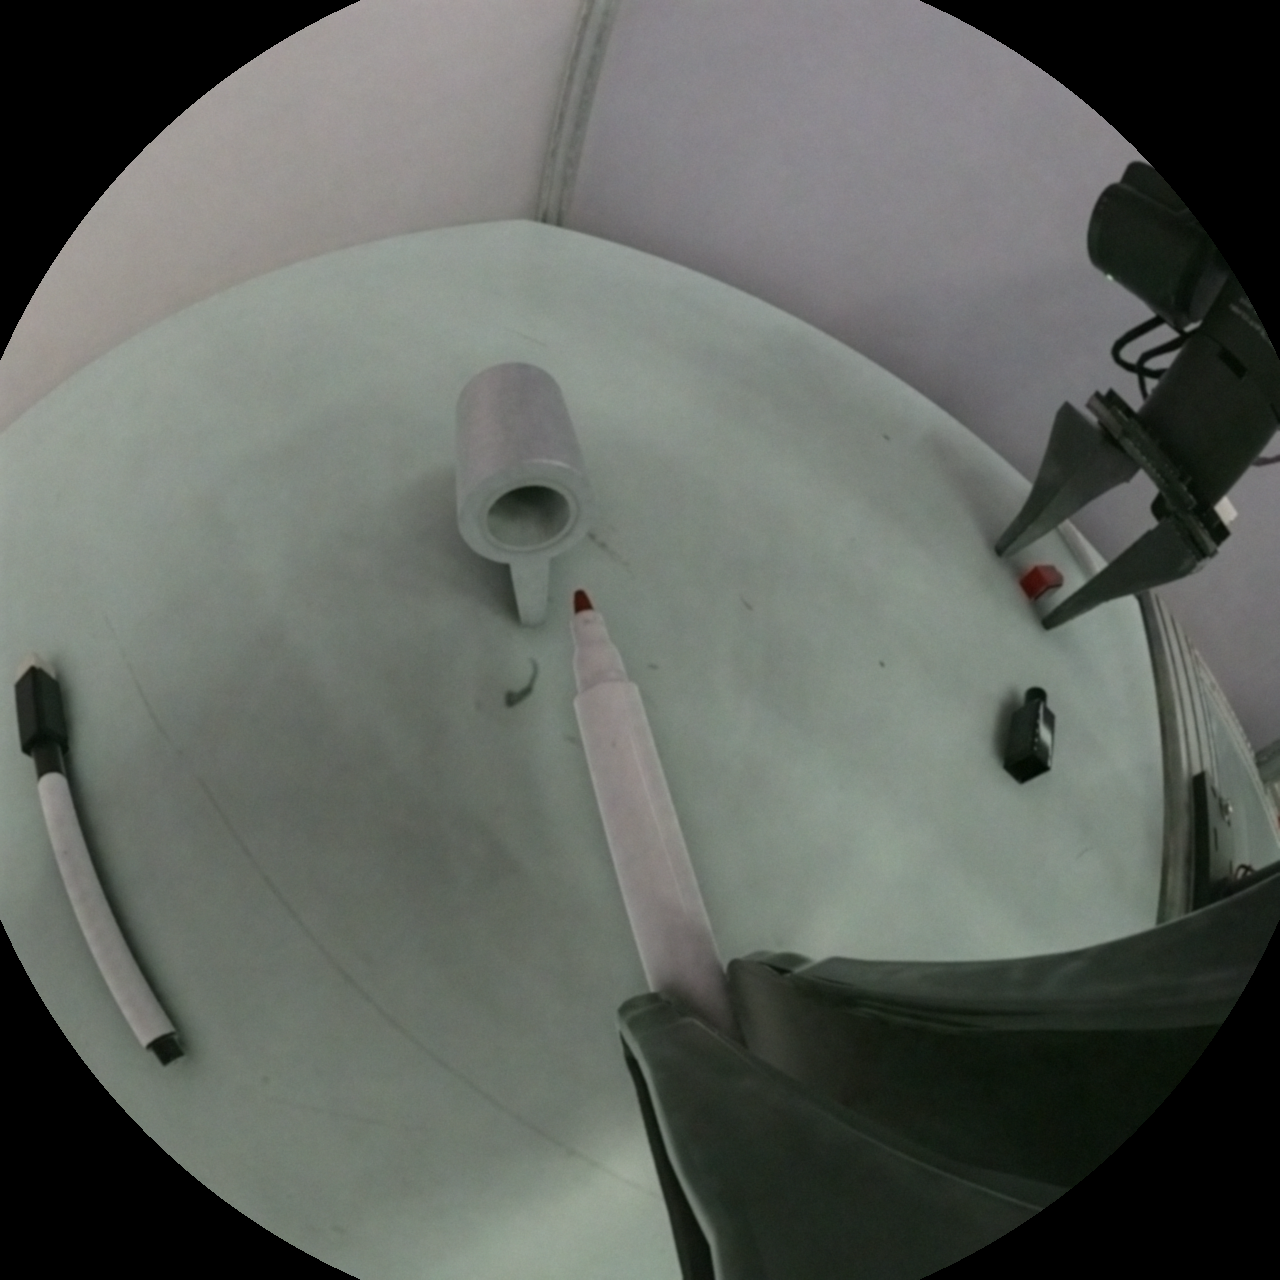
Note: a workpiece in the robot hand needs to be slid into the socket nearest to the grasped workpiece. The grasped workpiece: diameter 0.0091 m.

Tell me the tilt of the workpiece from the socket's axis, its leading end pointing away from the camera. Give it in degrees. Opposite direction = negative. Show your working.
Leading end at [579, 591]
50 mm back along its center line: [669, 921]
If it were straight, that would be at [673, 920]
The difference has a component of 0.2 px away from the camera
At about 0.76 px/mm, that's 0.2 / 0.76 = 0.3 mm
Its rear end leans asin(0.3 / 50) = 0° that way
Answer: 0
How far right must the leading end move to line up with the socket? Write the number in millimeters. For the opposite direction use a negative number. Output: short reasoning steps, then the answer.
Leading end at [579, 591], socket at [528, 517]
Gap along the axis ≈ 15.1 mm
Pushed straight in, it lands at [561, 524]
Its miss has a component of 30.8 px right
Scale that way ≈ 5.76 px/mm
Offset = 30.8 / 5.76 = 5.3 mm
Answer: -5.3
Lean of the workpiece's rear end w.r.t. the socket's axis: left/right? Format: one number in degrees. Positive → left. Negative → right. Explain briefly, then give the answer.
Leading end at [579, 591]
50 mm back along its center line: [669, 921]
If it were straight, that would be at [673, 920]
The difference has a component of 4.0 px left
At about 8.15 px/mm, that's 4.0 / 8.15 = 0.5 mm
Its rear end leans asin(0.5 / 50) = 1° that way, so its leading end points right
Answer: 1
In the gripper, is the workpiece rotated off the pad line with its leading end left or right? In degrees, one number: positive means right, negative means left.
-1
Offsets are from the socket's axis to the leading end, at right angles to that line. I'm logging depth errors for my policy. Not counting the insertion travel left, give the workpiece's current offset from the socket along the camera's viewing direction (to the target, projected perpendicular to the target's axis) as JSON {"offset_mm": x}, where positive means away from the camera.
{"offset_mm": 3.6}
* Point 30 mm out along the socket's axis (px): [561, 672]
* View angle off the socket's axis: 44°
